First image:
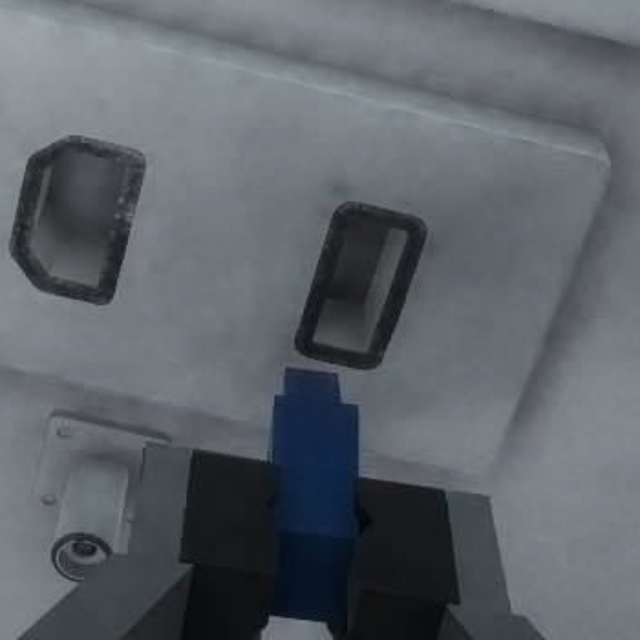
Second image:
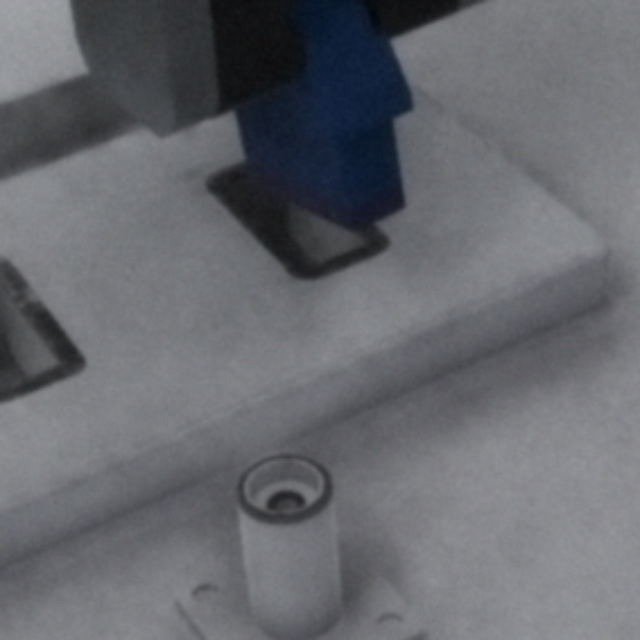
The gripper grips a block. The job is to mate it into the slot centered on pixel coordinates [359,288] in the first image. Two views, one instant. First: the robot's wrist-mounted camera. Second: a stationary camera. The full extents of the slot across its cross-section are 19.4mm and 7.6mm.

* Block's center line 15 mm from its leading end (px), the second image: (299, 56)
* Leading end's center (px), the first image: (302, 437)
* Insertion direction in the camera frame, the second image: [0.08, 0.77, 0.64]
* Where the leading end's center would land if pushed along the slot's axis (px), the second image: (334, 290)
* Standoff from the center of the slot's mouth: 12.0 mm
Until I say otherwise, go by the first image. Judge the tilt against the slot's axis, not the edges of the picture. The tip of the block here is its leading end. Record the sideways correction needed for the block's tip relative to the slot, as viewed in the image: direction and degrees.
Right, 2°
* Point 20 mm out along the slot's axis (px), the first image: (365, 393)
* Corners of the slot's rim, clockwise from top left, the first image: (350, 218), (409, 231), (368, 356), (311, 343)
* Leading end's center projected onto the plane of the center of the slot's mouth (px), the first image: (303, 374)
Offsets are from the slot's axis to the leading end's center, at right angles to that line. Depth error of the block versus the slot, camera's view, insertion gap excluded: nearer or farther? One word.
farther
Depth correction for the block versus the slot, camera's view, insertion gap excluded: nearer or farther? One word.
nearer
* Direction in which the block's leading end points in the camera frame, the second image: [0.18, 0.85, 0.50]
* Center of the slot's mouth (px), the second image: (295, 211)
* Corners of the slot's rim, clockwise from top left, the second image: (224, 181), (282, 159), (370, 242), (309, 267)
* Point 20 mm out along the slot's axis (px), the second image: (280, 53)
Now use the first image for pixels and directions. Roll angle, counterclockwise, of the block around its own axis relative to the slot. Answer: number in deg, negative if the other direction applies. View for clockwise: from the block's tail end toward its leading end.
+7
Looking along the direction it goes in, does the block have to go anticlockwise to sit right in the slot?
No
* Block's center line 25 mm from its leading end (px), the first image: (308, 568)
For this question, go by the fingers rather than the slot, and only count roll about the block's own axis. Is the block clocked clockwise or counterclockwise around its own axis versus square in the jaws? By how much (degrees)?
Counterclockwise, 2°
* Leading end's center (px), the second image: (326, 195)
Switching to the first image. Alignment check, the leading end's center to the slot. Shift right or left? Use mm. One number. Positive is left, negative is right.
-7.4
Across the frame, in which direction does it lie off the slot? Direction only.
left
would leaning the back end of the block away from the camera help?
yes
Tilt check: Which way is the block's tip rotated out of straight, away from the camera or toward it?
The tip is rotated 11° away from the camera.
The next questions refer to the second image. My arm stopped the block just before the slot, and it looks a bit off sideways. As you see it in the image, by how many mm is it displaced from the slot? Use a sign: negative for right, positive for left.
-3.4 mm
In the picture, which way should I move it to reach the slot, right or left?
left
